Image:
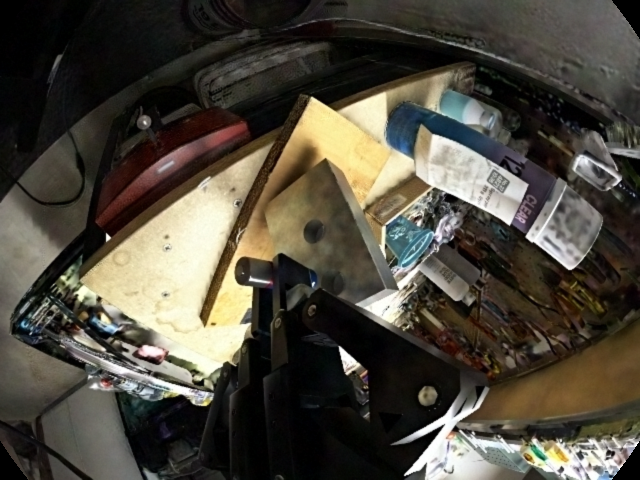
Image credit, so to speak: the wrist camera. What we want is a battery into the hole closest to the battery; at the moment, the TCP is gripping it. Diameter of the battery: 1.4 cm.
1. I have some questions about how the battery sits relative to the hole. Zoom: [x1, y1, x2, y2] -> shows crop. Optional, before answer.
[210, 210, 360, 360]
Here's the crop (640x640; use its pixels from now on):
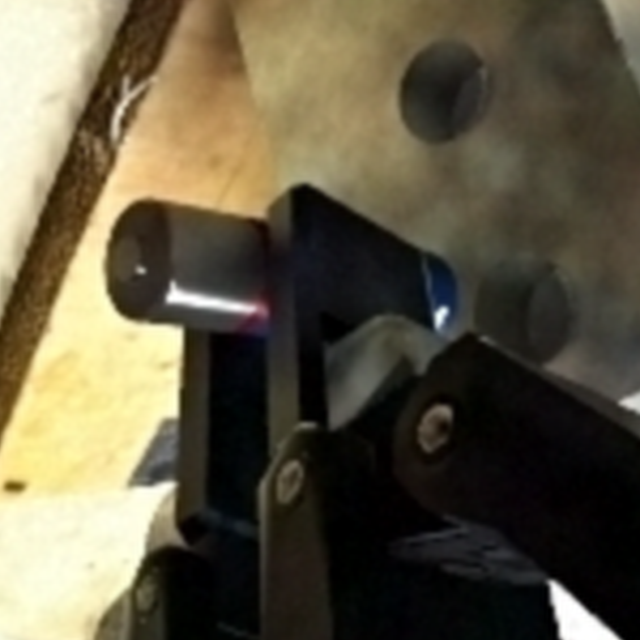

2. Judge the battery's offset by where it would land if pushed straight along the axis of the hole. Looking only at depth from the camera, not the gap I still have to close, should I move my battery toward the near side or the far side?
Toward the near side.

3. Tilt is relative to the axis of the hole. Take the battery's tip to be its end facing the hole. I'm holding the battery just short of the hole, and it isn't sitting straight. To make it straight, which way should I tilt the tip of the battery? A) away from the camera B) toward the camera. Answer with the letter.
A

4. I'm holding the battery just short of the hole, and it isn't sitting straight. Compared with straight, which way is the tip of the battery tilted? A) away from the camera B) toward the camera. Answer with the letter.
B
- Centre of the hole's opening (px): (522, 312)
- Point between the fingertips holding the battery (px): (302, 270)
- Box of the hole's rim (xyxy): [473, 253, 574, 370]
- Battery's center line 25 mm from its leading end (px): (292, 282)
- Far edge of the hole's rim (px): (473, 306)
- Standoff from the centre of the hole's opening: 19.0 mm
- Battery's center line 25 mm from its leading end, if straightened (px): (302, 284)
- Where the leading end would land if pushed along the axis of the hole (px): (495, 308)
